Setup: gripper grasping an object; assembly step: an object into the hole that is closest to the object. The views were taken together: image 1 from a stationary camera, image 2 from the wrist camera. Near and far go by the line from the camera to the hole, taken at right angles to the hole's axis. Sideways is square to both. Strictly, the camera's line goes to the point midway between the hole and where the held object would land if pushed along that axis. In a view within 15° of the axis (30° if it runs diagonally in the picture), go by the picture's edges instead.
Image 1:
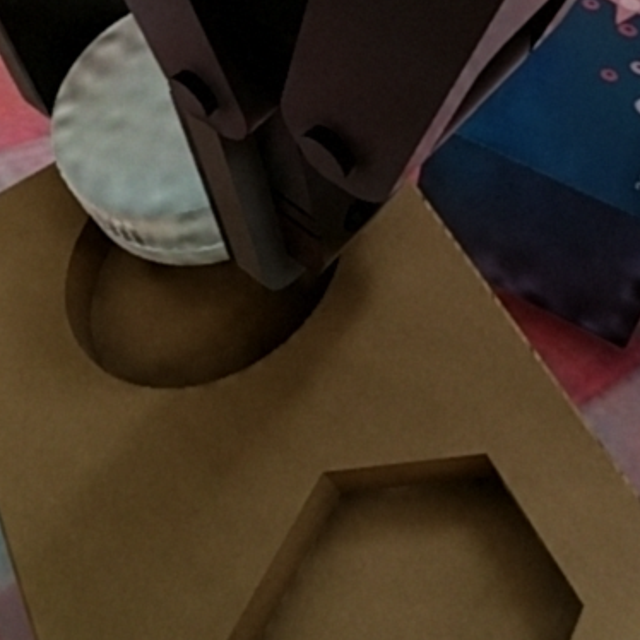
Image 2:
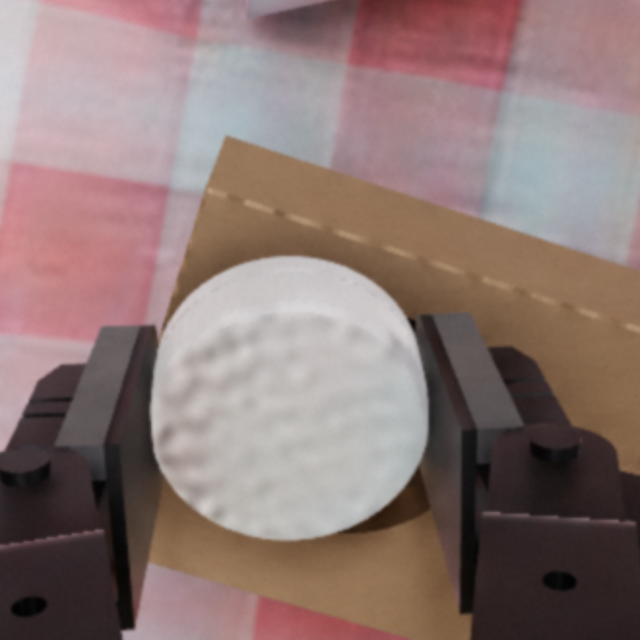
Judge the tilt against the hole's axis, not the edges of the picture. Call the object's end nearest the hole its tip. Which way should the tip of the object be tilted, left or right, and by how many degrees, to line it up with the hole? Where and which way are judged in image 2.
Right, 5.5 degrees
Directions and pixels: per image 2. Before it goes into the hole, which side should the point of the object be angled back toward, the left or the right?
It should be angled back toward the right.
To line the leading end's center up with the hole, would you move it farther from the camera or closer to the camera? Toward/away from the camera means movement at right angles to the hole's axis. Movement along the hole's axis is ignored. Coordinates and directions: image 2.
Farther
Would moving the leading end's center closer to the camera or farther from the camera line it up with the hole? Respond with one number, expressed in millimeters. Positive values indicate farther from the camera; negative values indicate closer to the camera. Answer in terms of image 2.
10.0
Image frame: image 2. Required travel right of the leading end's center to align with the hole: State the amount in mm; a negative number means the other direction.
8.4
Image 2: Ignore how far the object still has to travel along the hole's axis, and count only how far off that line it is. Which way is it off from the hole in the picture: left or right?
Left
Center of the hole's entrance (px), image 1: [205, 248]
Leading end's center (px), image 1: [214, 145]
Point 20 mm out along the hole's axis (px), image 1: [145, 169]
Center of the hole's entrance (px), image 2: [344, 423]
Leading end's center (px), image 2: [288, 375]
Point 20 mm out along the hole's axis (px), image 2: [338, 509]
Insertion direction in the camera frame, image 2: [0.04, -0.41, 0.91]
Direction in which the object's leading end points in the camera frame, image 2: [-0.06, -0.41, 0.91]
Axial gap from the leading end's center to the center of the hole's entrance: 5.3 mm
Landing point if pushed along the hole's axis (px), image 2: [291, 356]
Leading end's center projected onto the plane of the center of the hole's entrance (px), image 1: [227, 166]
